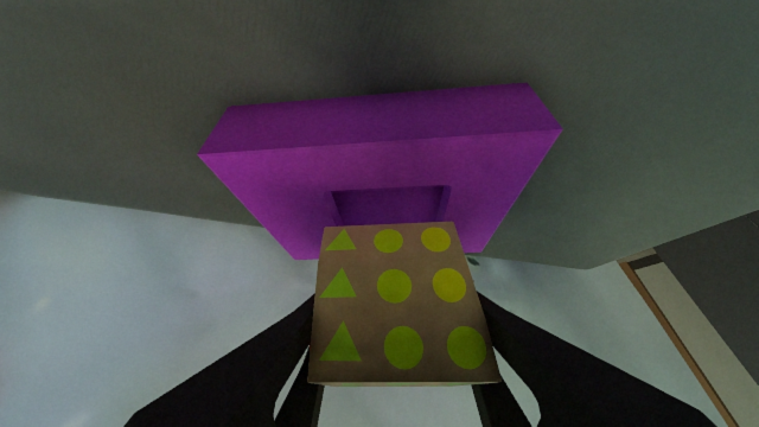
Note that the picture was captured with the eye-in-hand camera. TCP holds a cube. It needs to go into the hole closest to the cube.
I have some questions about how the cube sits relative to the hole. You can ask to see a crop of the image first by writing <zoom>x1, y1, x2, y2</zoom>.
<zoom>220, 57, 590, 427</zoom>
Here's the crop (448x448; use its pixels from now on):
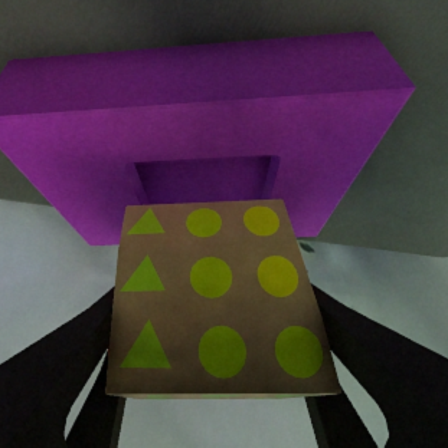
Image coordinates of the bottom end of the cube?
(206, 238)
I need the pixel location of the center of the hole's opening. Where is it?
(204, 201)
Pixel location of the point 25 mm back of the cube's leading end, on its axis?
(208, 297)
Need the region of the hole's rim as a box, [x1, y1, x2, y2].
[121, 153, 282, 233]
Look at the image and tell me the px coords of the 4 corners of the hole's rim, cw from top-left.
(121, 163), (282, 153), (261, 228), (152, 233)
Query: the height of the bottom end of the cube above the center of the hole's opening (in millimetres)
20
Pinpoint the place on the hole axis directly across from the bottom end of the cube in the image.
(205, 239)
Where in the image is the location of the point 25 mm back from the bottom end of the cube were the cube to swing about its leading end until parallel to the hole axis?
(209, 298)
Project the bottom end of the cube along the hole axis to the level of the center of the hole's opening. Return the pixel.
(204, 201)
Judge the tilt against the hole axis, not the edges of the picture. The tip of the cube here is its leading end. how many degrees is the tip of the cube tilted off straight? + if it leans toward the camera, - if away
-3°
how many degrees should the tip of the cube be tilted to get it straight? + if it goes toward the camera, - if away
+3°
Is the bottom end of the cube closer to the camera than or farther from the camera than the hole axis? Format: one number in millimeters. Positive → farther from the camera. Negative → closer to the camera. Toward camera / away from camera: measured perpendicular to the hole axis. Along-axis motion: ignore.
0
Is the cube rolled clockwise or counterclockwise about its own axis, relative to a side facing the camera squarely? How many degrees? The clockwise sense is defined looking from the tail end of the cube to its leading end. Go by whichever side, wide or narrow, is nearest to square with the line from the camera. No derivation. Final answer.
1° counterclockwise
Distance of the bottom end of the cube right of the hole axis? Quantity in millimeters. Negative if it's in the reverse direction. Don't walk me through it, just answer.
0
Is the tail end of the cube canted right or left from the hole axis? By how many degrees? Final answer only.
0°
